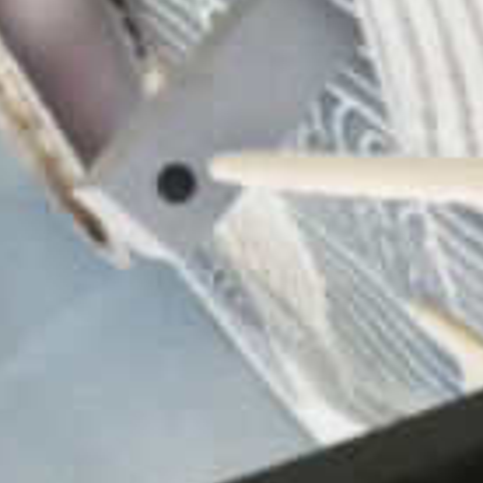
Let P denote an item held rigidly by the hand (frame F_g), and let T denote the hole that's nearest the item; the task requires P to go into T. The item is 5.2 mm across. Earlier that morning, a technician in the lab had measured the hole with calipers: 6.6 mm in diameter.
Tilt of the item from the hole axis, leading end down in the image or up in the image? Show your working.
Leading end at (218, 166)
50 mm back along its center line: (403, 177)
If it were straight, that would be at (319, 150)
The difference has a component of 24.1 px down in the image
At about 8.62 px/mm, that's 24.1 / 8.62 = 2.8 mm
Its rear end leans asin(2.8 / 50) = 3° that way, so its leading end points up in the image
=> up
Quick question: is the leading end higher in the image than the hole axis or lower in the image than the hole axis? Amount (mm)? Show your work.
Leading end at (218, 166), hole at (176, 184)
Gap along the axis ≈ 9.9 mm
Pushed straight in, it lands at (203, 169)
Its miss has a component of 16.0 px up in the image
Scale that way ≈ 6.2 px/mm
Offset = 16.0 / 6.2 = 2.6 mm
=> 2.6 mm higher
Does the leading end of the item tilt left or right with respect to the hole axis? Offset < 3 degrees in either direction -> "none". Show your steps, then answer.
Leading end at (218, 166)
50 mm back along its center line: (403, 177)
If it were straight, that would be at (319, 150)
The difference has a component of 88.1 px right
At about 8.09 px/mm, that's 88.1 / 8.09 = 10.9 mm
Its rear end leans asin(10.9 / 50) = 13° that way, so its leading end points left
=> left
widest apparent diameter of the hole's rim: 41 px
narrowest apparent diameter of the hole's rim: 39 px
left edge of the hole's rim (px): (156, 183)
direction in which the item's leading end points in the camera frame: [-0.61, 0.06, 0.79]
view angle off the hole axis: 11 degrees
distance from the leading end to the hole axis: 5.2 mm
